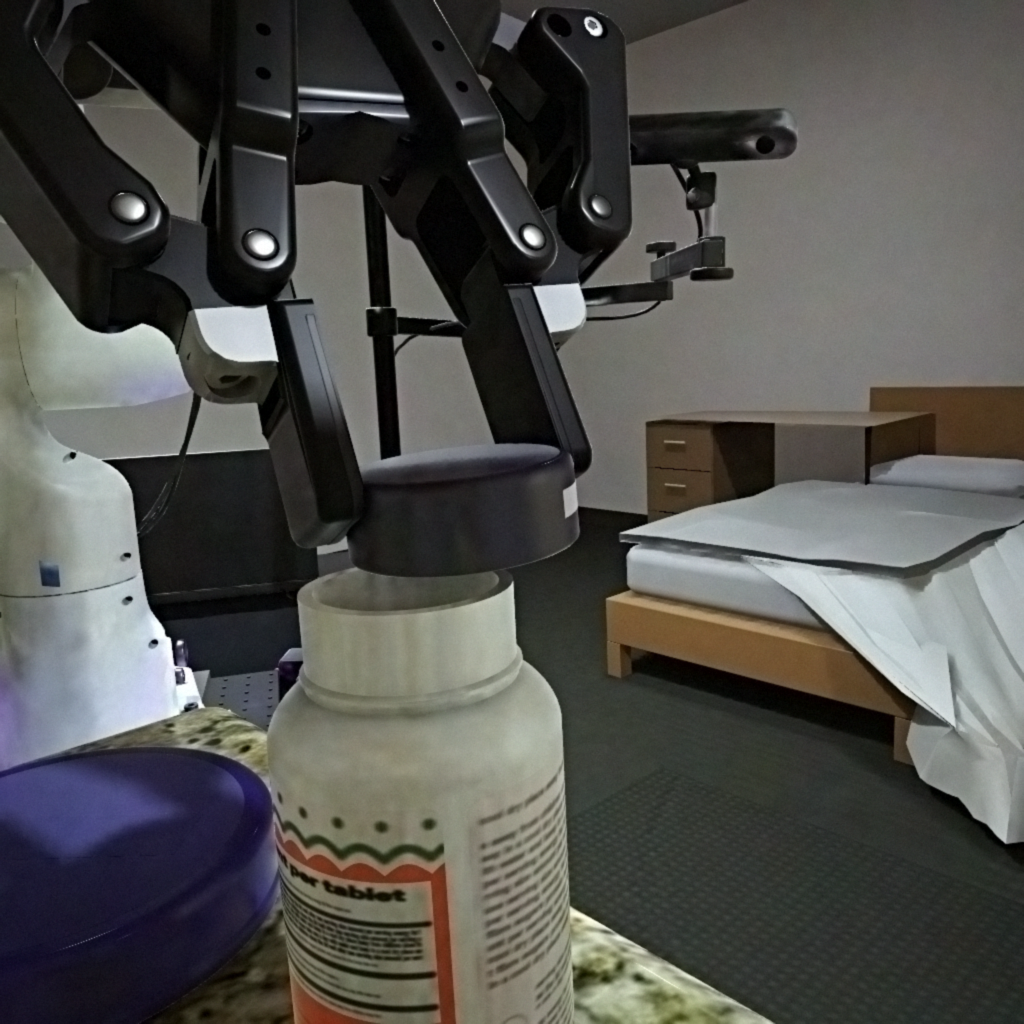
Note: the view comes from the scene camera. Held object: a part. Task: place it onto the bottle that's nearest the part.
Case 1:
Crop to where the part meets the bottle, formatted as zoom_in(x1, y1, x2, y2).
zoom_in(140, 290, 640, 790)
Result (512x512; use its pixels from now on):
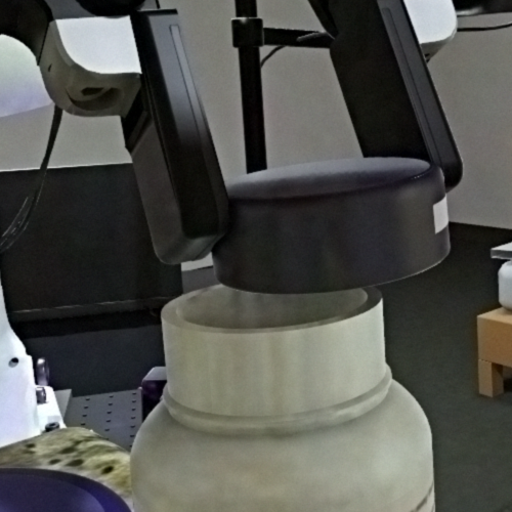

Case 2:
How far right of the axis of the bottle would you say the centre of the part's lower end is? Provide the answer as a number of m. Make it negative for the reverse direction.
+0.0104

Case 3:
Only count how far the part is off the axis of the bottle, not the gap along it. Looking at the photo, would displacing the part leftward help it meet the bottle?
Yes

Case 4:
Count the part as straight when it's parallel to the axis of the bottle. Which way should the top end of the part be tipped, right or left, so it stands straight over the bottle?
It should be tipped right.

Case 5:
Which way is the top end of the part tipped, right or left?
It's tipped left.

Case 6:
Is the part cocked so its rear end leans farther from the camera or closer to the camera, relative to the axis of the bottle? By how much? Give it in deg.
closer, 2 degrees

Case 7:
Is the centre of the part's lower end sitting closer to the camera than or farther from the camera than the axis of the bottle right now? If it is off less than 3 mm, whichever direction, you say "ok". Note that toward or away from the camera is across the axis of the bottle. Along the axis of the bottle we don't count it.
farther

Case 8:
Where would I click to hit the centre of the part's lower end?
(333, 260)

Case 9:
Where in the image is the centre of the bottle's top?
(272, 301)

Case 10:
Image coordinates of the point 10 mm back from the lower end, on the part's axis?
(326, 203)

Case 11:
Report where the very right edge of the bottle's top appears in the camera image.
(382, 293)

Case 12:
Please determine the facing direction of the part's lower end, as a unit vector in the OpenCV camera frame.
[0.10, 0.97, 0.21]

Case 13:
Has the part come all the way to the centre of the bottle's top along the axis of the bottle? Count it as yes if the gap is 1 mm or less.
no

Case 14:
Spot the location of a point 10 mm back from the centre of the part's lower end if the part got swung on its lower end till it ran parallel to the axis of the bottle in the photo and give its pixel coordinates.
(329, 202)

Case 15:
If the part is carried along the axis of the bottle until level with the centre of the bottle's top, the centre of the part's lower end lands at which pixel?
(334, 288)
